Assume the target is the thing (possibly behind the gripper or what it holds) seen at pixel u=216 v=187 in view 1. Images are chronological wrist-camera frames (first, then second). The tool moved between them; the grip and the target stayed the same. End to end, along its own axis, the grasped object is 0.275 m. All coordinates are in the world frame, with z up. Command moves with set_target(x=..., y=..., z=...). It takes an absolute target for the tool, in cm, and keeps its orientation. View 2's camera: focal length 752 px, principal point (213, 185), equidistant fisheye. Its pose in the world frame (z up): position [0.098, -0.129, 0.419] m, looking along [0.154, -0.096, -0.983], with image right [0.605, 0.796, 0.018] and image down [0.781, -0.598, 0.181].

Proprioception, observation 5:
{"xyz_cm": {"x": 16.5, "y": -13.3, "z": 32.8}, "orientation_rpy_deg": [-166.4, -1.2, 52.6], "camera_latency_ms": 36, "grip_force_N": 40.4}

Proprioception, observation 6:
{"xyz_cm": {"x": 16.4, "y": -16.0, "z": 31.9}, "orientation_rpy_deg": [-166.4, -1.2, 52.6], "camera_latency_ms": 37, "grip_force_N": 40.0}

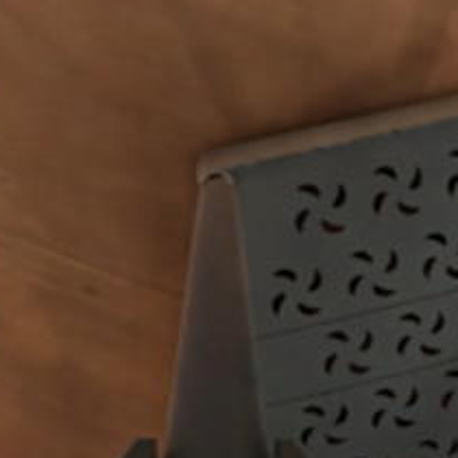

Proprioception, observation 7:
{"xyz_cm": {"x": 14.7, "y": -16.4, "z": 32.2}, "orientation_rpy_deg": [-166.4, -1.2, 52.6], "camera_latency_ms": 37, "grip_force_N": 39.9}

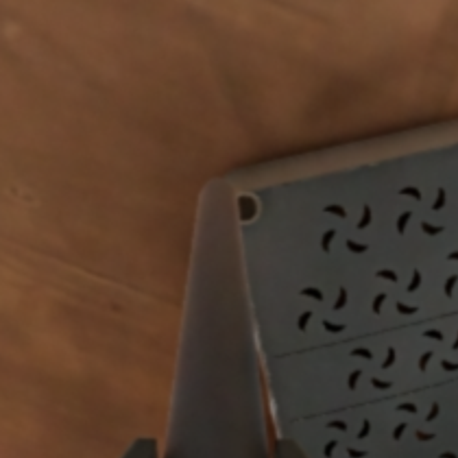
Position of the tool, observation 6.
{"x": 16.4, "y": -16.0, "z": 31.9}

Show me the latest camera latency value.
37 ms

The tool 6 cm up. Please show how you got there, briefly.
Now at {"x": 14.7, "y": -16.4, "z": 32.2}
Move by {"x": 0.0, "y": 0.0, "z": 6.0}
x: 14.7 + 0.0 = 14.7
y: -16.4 + 0.0 = -16.4
z: 32.2 + 6.0 = 38.2
=> set_target(x=14.7, y=-16.4, z=38.2)
